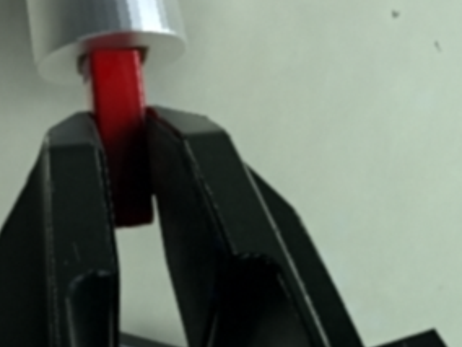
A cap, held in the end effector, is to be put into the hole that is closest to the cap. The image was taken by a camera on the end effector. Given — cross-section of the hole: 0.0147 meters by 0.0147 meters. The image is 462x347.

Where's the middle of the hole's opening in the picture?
(112, 61)
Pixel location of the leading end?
(109, 58)
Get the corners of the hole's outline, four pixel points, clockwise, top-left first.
(78, 54), (148, 44), (141, 67), (79, 76)
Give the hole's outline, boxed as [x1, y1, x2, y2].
[78, 44, 148, 76]
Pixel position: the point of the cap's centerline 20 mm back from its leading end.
(119, 152)
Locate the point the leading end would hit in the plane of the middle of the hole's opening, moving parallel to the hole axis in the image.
(108, 54)
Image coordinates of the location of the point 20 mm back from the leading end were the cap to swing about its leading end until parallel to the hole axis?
(125, 152)
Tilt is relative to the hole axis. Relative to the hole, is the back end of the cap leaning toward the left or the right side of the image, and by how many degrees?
Toward the left side, 3.6 degrees
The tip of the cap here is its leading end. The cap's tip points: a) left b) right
b
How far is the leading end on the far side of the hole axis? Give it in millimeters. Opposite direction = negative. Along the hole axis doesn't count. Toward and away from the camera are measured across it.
-5
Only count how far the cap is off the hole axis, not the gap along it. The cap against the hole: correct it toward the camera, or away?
away
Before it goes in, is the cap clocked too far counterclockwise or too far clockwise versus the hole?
clockwise
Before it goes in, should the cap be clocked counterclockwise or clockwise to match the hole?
counterclockwise
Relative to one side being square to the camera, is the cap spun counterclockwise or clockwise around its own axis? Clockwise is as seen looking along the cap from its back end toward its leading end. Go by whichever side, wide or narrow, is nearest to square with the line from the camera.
Clockwise
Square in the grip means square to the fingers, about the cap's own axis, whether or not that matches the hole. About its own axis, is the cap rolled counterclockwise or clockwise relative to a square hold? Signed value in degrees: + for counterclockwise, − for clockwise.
-8.2
